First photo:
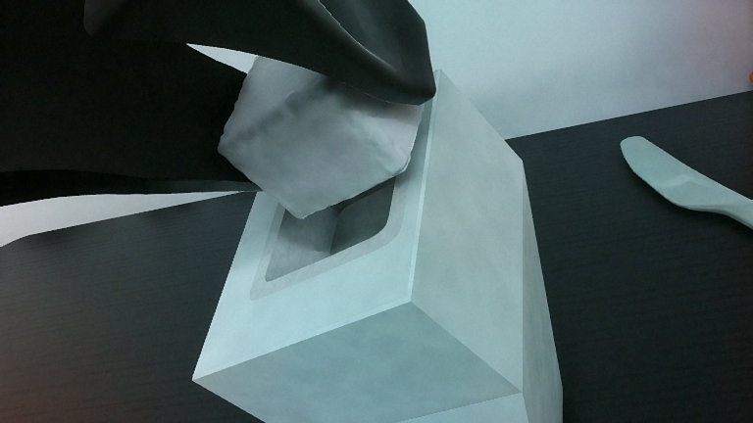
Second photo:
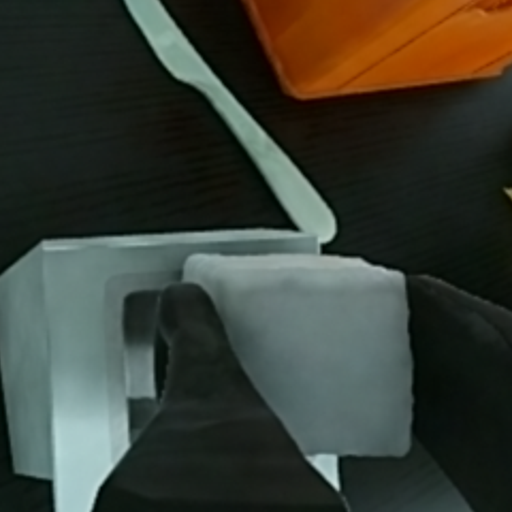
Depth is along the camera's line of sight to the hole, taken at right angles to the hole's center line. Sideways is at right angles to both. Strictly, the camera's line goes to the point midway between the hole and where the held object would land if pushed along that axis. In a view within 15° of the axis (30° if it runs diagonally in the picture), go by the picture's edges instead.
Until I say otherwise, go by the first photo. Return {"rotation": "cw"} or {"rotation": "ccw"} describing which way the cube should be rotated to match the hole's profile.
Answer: {"rotation": "ccw"}

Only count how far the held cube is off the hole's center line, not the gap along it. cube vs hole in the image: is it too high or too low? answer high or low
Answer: high

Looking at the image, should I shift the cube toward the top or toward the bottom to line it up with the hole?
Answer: Shift it toward the bottom of the image.
